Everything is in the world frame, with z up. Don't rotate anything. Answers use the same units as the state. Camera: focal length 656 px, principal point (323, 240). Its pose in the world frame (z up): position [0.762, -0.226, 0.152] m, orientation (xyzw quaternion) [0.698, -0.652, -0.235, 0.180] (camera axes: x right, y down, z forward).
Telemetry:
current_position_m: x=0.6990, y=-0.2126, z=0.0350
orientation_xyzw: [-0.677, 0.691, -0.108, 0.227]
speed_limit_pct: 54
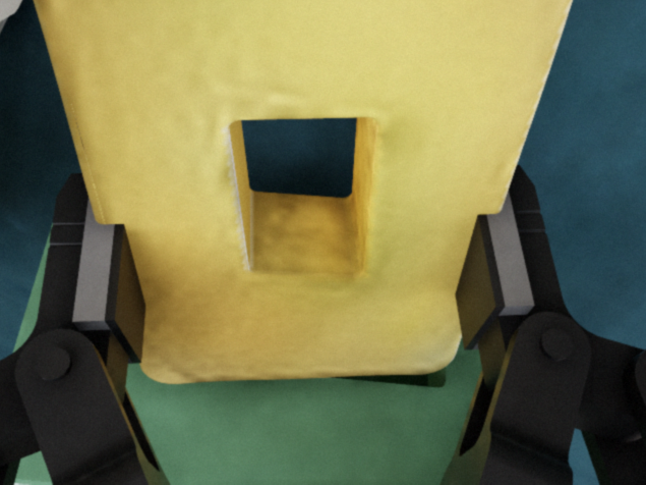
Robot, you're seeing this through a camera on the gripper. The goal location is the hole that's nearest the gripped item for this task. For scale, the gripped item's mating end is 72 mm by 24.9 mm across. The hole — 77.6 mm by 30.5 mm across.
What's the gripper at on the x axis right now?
0.6990 m

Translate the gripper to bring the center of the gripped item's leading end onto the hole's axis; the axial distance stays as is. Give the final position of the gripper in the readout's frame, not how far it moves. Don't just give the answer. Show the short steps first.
Now at x=0.6990, y=-0.2126, z=0.0350
Move by x=0.0045, y=0.0010, z=-0.0075
x: 0.6990 + 0.0045 = 0.7035
y: -0.2126 + 0.0010 = -0.2116
z: 0.0350 - 0.0075 = 0.0275
Final answer: x=0.7035, y=-0.2116, z=0.0275
